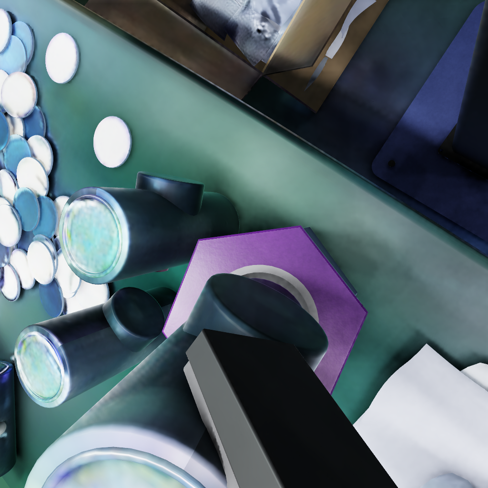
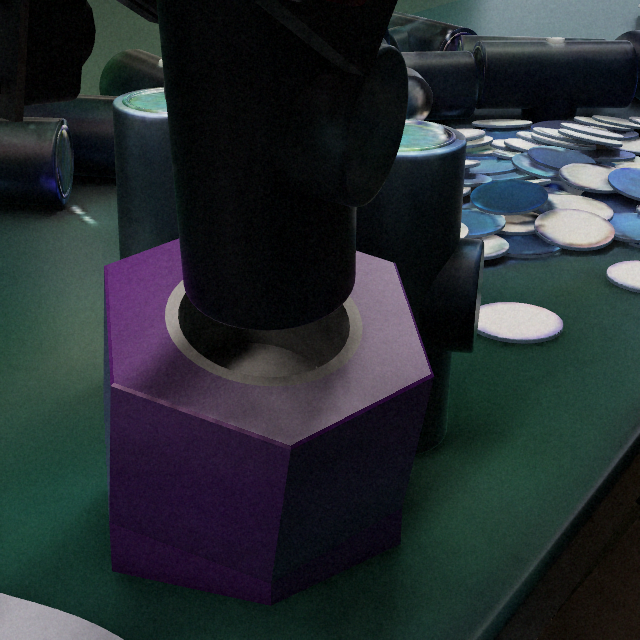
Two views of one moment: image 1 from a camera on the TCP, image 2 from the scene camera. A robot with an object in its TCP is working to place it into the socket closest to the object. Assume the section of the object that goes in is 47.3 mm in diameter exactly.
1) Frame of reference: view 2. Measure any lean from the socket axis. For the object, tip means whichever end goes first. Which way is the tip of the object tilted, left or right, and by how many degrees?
Right, 7 degrees
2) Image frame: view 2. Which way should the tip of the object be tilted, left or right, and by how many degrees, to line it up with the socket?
Left, 7 degrees
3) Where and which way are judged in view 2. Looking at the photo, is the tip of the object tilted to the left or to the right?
To the right.
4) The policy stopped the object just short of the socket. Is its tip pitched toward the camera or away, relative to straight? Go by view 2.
Its tip is pitched toward the camera.
